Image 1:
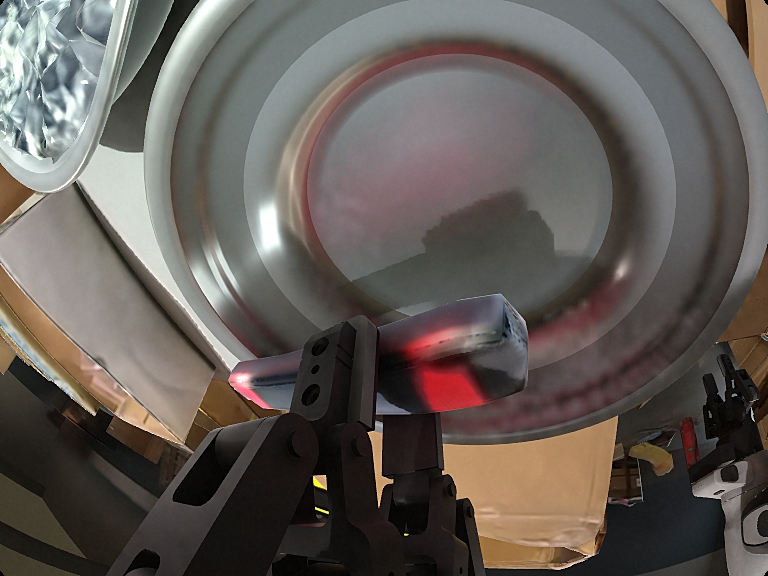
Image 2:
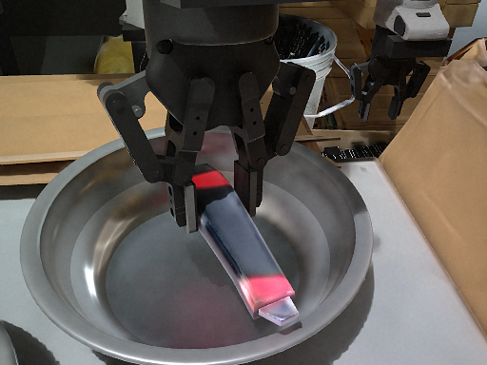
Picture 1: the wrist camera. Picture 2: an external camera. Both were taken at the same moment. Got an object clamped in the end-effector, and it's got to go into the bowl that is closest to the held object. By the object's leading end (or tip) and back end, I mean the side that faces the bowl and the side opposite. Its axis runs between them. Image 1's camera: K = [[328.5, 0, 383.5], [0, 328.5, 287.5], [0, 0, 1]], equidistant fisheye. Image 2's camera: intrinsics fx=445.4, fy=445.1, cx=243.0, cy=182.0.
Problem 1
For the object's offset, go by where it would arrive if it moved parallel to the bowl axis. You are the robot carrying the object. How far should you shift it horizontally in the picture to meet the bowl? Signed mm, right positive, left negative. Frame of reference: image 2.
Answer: -19.4 mm

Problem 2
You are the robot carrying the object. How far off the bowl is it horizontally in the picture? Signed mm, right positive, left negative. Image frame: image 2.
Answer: +19.4 mm

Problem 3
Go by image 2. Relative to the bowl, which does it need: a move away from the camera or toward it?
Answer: away
